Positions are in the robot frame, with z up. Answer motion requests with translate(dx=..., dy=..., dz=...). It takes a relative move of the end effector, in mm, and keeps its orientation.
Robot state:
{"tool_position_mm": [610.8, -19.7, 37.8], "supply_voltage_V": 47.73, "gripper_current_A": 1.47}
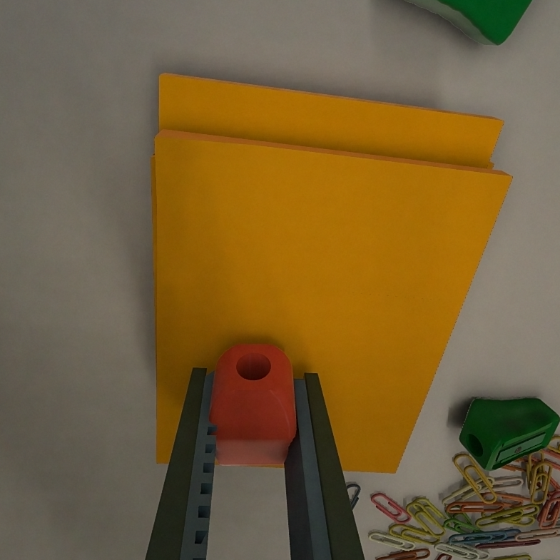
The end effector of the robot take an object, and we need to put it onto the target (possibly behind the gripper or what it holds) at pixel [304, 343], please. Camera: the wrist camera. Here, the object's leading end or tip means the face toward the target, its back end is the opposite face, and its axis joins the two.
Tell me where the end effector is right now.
[610.8, -19.7, 37.8]
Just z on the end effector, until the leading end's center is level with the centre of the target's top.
translate(dx=0.0, dy=0.0, dz=-3.6)
